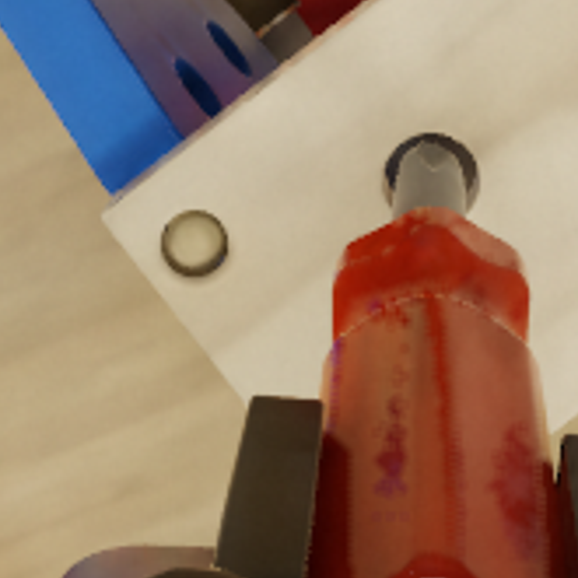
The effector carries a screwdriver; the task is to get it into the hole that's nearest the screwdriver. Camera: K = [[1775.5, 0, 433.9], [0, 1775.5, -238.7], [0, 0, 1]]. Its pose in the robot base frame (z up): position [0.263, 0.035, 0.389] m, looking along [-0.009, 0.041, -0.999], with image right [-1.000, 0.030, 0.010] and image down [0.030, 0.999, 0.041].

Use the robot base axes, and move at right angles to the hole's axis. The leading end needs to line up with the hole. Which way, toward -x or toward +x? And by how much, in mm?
0 mm
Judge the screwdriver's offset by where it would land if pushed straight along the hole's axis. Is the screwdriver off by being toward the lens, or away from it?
Toward the lens, 5 mm.
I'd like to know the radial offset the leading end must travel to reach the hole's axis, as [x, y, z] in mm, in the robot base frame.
[-0.3, 4.8, 0.0]
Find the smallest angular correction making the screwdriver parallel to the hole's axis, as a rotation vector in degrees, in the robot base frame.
[5, 0, 0]
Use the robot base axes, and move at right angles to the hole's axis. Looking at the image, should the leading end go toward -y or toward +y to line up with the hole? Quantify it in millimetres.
5 mm +y
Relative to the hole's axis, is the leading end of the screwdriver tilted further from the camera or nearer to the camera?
Nearer
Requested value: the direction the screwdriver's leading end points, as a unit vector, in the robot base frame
[-0.01, -0.09, -1.00]
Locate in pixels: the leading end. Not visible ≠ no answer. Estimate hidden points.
(428, 154)
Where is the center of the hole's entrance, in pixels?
(431, 181)
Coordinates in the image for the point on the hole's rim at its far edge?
(432, 228)
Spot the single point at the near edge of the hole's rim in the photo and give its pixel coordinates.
(430, 133)
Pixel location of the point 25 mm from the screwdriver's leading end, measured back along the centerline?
(429, 216)
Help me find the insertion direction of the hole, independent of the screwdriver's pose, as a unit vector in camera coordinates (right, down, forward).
[-0.01, -0.04, 1.00]
